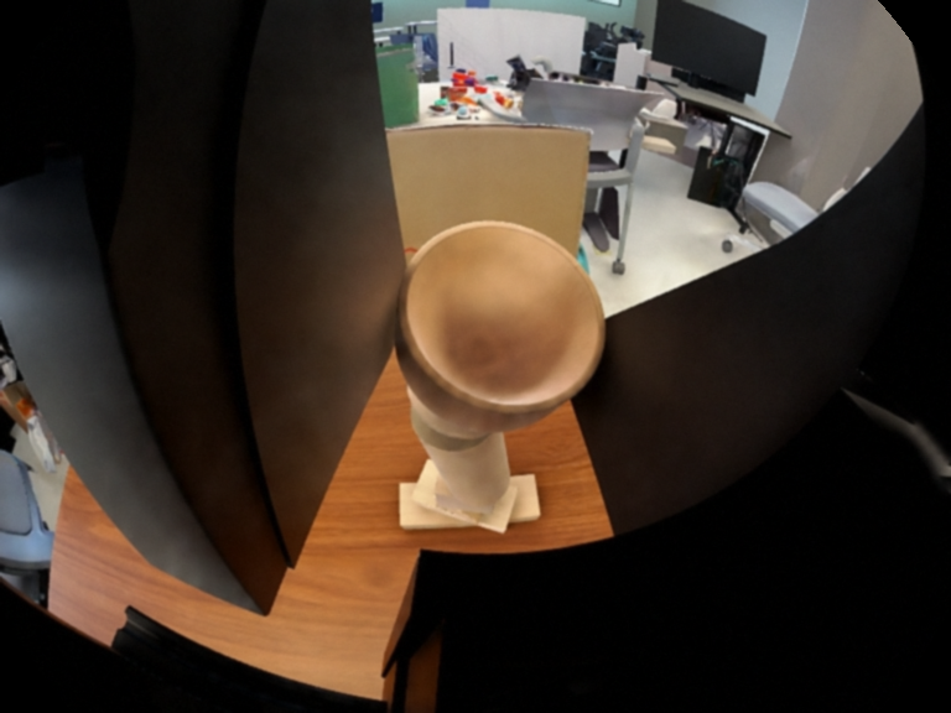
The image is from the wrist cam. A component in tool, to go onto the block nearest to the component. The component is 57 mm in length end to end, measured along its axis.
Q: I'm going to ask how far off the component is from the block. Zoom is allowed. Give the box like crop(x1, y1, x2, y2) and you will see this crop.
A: crop(250, 180, 640, 570)
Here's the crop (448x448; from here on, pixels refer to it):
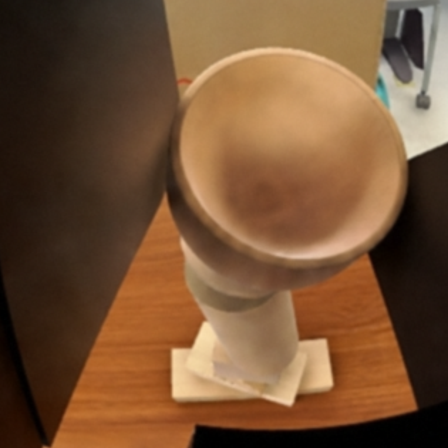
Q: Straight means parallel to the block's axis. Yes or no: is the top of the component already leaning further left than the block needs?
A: no
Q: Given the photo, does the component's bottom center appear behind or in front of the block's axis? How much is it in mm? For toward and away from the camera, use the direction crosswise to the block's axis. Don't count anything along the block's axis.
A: 8 mm behind
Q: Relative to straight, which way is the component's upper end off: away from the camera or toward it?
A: Its upper end is off toward the camera.
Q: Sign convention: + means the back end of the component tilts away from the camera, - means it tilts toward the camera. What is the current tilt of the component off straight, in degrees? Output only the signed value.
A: -17.1
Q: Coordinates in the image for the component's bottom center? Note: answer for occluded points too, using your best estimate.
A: [247, 231]
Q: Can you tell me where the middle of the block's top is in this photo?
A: [234, 265]
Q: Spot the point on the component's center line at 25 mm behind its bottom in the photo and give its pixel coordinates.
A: [263, 204]
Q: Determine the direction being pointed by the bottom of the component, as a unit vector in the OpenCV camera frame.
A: [-0.19, 0.33, 0.92]
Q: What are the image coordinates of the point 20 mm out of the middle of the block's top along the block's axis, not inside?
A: [231, 231]
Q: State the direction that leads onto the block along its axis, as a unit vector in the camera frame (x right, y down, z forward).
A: [-0.01, 0.59, 0.80]
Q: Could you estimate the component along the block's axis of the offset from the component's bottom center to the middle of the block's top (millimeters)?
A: 7
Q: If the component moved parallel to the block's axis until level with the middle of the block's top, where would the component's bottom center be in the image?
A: [247, 244]
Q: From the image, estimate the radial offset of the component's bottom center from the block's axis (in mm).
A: 9
